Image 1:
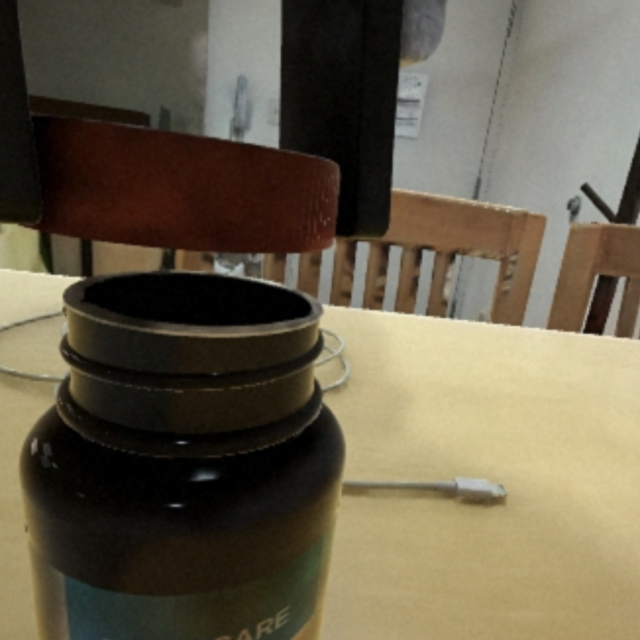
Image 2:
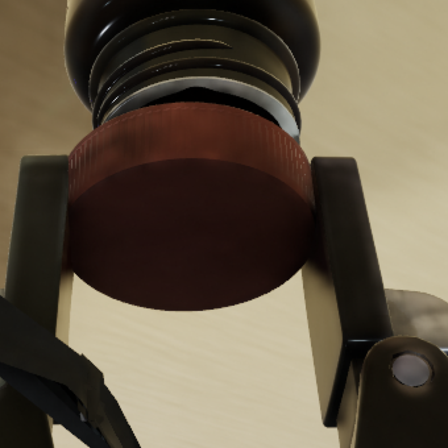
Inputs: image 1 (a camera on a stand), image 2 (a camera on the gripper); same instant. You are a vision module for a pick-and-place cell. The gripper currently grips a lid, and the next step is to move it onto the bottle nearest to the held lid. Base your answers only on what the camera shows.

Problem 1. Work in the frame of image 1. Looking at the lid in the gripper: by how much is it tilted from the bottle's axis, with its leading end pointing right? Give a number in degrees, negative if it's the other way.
0.4
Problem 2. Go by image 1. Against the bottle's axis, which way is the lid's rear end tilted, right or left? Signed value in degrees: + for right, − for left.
-0.4
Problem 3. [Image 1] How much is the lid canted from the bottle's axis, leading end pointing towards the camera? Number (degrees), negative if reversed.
0.0
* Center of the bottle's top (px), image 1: [203, 294]
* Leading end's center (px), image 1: [185, 227]
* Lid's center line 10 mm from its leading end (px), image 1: [186, 149]
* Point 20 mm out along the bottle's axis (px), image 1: [207, 145]
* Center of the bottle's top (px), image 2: [197, 153]
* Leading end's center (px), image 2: [186, 189]
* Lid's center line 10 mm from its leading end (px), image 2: [188, 238]
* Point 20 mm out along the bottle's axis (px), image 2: [202, 248]
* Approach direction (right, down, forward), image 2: [-0.04, -0.77, 0.64]
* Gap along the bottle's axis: 9.2 mm
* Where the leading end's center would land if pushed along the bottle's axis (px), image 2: [185, 147]
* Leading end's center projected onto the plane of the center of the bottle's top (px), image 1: [184, 292]
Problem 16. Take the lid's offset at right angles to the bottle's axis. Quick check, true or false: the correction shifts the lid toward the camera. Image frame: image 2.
False
